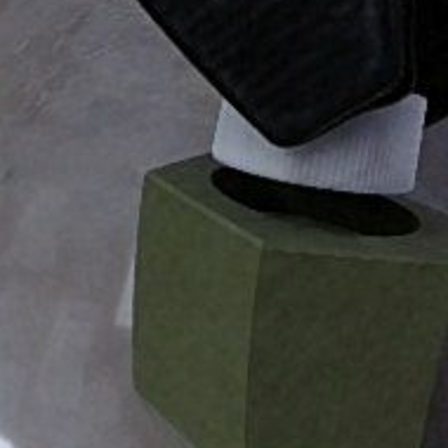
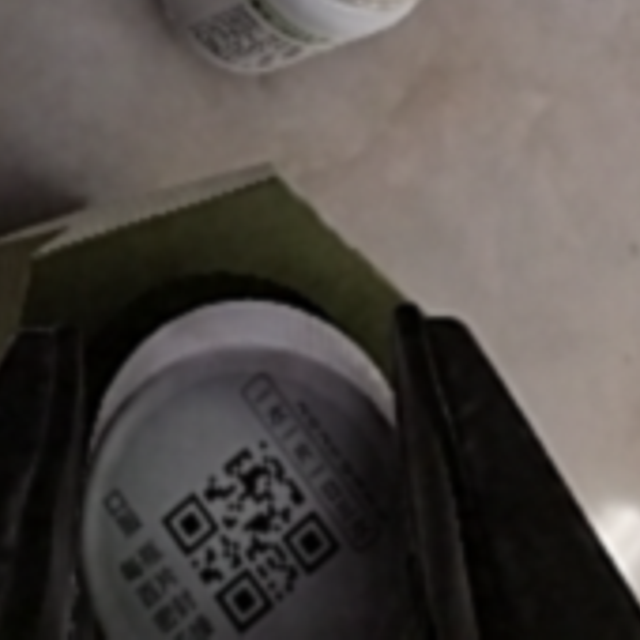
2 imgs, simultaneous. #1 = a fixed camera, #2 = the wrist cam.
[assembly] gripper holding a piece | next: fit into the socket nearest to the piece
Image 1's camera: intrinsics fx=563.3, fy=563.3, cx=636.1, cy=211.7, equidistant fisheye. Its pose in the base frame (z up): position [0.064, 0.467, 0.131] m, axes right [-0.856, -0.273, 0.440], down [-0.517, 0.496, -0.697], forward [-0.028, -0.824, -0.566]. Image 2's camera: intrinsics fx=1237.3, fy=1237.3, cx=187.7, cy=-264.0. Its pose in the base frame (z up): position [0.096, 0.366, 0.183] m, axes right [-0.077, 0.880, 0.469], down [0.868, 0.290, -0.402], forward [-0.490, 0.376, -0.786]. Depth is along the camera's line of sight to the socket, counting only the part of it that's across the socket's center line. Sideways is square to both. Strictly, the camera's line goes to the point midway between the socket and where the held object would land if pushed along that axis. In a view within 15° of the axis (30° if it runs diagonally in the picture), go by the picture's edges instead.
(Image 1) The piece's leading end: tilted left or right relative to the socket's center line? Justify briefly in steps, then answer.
Leading end at [312, 169]
10 mm back along its center line: [328, 89]
If it were straight, that would be at [333, 90]
The difference has a component of 5.0 px left
At about 7.86 px/mm, that's 5.0 / 7.86 = 0.6 mm
Its rear end leans asin(0.6 / 10) = 3° that way, so its leading end points right
So: right

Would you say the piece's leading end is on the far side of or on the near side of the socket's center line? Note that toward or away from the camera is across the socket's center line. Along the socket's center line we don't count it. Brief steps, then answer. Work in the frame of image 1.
Image 1: leading end at [312, 169], socket at [316, 196]
Image 2: leading end at [250, 473], socket at [223, 457]
Let g be the gap along the axis, d the offset away from image 1's camera, and s the offset to the right in image 1
s ≈ -1.3 mm
In image 1 it looks 3.1 mm out along the axis: 0.97 g + 0.23 d = 3.1
In image 2 it looks 2.3 mm across the axis (right is positive): -0.86 d - 0.51 s = 2.3
Solving: g = 3.6 mm, d = -1.9 mm
So: near side

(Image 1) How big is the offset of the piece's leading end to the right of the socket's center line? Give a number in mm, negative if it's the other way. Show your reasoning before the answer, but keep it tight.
Leading end at [312, 169], socket at [316, 196]
Gap along the axis ≈ 3.6 mm
Pushed straight in, it lands at [306, 197]
Its miss has a component of 9.8 px left
Scale that way ≈ 7.6 px/mm
Offset = 9.8 / 7.6 = 1.3 mm
So: -1.3

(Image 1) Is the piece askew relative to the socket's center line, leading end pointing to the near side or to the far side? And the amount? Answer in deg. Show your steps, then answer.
If it were straight, the piece would be seen about 79° from end-on
It's seen about 82° from end-on
Its rear end leans 82 - 79 = 3° to the far side, so its leading end points to the near side
So: 3° to the near side
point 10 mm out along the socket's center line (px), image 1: [335, 120]
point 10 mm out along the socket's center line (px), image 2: [222, 493]
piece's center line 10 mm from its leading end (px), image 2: [250, 525]
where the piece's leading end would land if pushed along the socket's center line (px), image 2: [250, 461]

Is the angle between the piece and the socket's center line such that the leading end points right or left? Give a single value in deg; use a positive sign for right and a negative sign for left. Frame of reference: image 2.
1
